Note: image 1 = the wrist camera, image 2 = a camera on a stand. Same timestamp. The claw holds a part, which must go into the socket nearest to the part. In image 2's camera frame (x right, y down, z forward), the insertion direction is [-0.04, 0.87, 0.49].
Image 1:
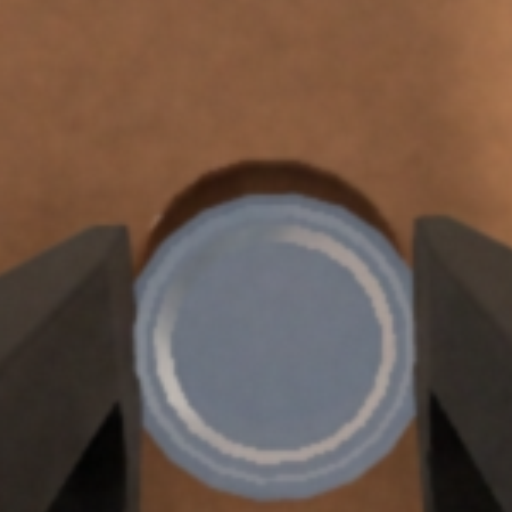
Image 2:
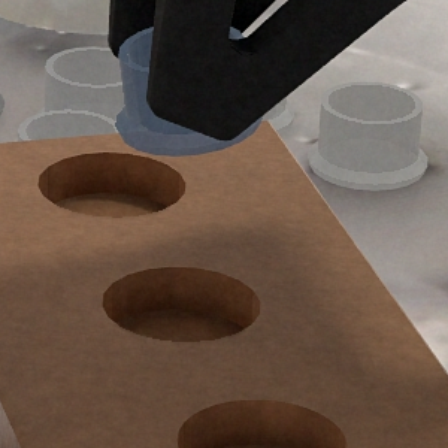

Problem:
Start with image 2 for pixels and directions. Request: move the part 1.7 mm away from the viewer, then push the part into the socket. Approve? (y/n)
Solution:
No. That move goes the wrong way. Swing the part's tail end 8 deg to the right, pivoting on its leading end. Shift the part 1.7 mm toward the viewer. Then guide it straight in.
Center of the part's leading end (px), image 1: (277, 347)
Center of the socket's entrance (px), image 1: (270, 298)
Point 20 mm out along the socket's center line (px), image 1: (261, 322)
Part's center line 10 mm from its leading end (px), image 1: (276, 344)
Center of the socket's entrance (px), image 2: (181, 303)
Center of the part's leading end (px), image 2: (190, 124)
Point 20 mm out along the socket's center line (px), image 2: (186, 189)
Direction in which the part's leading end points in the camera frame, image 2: [0.10, 0.86, 0.50]
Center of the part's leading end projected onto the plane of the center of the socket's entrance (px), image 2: (183, 298)
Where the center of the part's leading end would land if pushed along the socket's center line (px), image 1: (288, 305)

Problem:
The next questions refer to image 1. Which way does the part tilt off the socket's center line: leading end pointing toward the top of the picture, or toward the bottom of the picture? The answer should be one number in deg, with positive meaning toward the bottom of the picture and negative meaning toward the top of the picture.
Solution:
8
